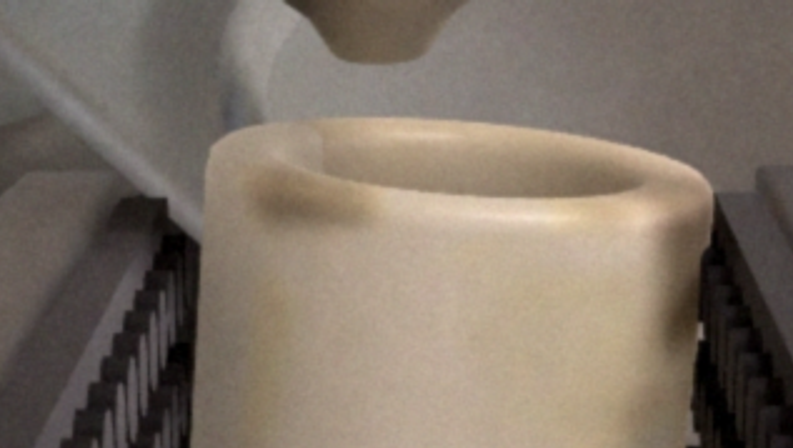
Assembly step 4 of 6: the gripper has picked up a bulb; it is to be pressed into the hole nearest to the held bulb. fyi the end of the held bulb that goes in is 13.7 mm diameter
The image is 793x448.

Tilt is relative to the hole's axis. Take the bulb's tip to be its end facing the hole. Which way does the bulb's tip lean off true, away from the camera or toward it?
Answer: Away
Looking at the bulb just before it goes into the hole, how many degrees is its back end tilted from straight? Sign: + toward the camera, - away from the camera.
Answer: +9°
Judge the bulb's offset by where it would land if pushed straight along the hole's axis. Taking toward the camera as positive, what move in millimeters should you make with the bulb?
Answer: -4 mm
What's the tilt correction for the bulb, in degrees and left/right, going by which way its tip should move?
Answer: 5° left
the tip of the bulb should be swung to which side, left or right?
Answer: left
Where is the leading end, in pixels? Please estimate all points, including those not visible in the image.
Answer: [380, 54]
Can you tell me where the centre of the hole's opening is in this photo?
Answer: [461, 158]
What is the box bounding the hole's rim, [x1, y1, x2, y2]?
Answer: [281, 126, 642, 194]
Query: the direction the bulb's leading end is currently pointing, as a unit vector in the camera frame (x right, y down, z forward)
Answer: [0.03, 0.87, 0.50]
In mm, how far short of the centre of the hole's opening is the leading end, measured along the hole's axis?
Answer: 5 mm
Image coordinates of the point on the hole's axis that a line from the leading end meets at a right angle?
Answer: [470, 47]
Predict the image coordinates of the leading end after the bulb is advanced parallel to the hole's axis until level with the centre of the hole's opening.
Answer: [371, 169]
